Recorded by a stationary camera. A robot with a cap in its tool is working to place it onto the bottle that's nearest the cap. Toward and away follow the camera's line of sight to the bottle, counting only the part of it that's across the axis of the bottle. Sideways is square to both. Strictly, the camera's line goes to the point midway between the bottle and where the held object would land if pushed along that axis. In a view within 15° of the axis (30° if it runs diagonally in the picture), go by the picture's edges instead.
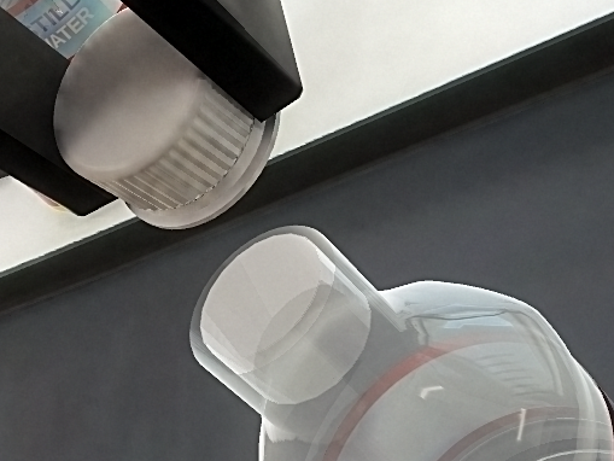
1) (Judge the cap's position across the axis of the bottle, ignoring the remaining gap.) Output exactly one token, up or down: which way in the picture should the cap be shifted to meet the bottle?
down

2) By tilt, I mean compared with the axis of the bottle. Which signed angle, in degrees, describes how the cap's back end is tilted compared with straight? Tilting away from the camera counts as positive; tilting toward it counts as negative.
-15°

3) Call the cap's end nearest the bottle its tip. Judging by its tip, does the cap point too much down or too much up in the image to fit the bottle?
up

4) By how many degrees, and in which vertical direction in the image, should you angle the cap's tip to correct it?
8° down
